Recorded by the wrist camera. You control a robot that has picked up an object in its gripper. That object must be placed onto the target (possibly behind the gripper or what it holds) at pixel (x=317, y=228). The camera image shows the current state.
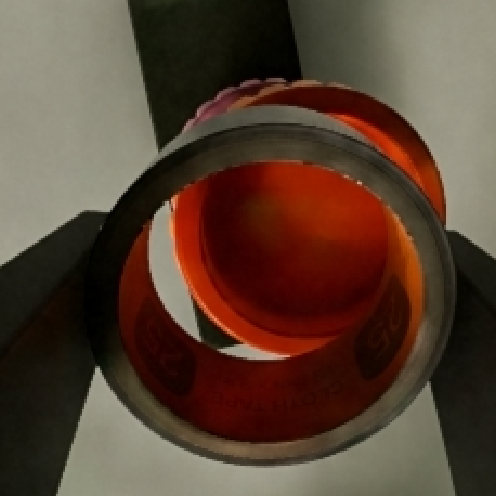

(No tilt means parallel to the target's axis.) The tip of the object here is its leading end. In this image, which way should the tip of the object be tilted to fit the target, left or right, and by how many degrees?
Left, 7 degrees

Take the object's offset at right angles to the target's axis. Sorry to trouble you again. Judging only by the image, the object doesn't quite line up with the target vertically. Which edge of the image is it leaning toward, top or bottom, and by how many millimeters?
Bottom, 1 mm

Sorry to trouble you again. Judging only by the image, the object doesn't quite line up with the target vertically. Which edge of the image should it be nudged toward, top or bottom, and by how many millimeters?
Top, 1 mm

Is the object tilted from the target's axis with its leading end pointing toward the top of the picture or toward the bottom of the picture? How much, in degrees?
up, 2°
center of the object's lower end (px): [268, 252]
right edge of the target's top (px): [448, 223]
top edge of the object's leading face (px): [270, 102]
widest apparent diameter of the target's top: 280 px
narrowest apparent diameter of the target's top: 263 px
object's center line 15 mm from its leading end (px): [272, 284]
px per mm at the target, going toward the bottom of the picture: 5.6
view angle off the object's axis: 17°
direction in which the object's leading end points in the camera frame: [0.02, -0.14, 0.99]
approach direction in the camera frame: [-0.10, -0.10, 0.99]
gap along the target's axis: 12 mm
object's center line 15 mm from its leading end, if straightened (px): [285, 280]
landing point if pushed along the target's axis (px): [258, 234]
